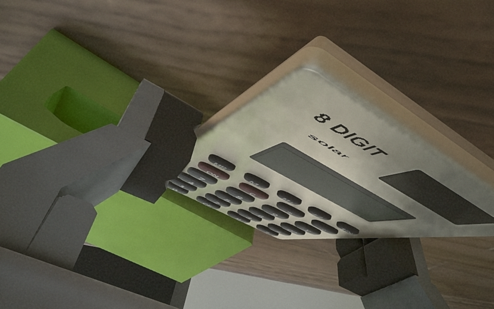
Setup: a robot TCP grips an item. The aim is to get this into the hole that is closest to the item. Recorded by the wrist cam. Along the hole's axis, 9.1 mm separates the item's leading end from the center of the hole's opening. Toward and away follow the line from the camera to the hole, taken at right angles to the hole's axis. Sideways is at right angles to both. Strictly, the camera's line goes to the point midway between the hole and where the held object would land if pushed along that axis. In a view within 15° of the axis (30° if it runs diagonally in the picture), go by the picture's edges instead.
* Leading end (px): [216, 201]
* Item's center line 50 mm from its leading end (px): [306, 182]
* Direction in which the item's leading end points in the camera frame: [-0.48, 0.19, 0.85]
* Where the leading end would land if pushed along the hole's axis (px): [203, 211]
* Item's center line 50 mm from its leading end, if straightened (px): [321, 124]
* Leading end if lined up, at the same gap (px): [146, 129]
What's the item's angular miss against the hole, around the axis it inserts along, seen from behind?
2 degrees counterclockwise
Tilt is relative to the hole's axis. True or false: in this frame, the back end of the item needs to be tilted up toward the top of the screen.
True
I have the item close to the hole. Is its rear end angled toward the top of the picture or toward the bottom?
Bottom
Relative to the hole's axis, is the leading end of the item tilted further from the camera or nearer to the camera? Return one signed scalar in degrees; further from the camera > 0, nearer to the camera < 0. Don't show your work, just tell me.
+20
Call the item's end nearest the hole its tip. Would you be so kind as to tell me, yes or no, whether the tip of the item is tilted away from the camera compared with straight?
Yes
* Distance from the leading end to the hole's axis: 34.2 mm
